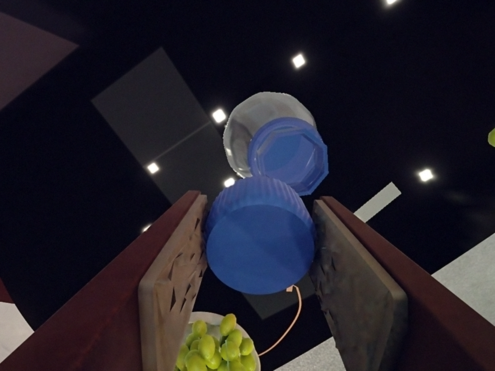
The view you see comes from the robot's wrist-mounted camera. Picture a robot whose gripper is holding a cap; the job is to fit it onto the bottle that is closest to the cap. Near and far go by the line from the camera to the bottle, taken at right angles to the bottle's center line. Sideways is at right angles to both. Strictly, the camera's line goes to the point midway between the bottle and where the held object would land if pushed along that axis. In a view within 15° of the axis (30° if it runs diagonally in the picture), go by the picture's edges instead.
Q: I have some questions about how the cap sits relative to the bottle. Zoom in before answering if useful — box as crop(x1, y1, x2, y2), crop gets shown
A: crop(140, 60, 400, 320)
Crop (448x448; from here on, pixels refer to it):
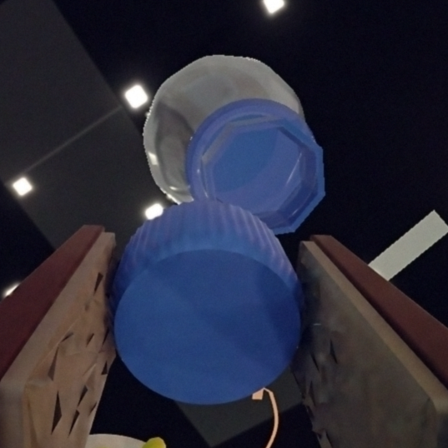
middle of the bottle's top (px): [265, 181]
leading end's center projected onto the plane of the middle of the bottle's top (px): [200, 253]
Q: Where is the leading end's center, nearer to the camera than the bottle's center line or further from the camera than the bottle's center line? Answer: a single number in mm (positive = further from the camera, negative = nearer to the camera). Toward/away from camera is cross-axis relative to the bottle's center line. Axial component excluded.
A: 9.0
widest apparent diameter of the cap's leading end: 167 px
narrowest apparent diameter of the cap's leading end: 146 px
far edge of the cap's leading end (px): [233, 341]
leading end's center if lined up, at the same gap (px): [279, 195]
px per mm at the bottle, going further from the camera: 4.8
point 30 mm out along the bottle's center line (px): [313, 227]
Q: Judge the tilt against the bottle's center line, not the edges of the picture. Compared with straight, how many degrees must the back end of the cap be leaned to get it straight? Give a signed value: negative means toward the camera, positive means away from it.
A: -3.4°
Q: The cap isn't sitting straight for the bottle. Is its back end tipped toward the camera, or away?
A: Away
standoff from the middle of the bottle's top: 11.9 mm
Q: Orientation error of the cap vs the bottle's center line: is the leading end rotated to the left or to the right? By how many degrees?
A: 2.7° right
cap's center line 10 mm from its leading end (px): [205, 309]
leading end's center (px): [203, 278]
